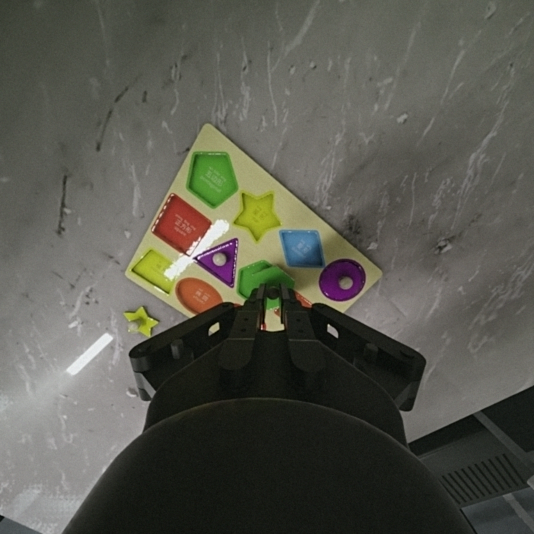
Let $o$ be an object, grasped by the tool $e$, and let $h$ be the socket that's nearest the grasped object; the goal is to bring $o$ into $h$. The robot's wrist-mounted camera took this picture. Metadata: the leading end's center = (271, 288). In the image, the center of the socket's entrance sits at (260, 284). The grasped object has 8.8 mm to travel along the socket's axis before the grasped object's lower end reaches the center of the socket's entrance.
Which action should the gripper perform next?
Shift the object 12.3 mm left and 1.5 mm away from the camera. Then guide it straight in.
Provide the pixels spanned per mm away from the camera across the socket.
0.8
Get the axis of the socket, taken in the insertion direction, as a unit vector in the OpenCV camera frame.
[0.04, -0.27, 0.96]
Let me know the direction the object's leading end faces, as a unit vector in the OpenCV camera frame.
[0.04, -0.29, 0.96]
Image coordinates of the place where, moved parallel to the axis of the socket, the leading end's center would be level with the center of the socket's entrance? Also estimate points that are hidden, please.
(271, 284)
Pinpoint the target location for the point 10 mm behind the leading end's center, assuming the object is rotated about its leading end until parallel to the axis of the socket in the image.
(271, 292)
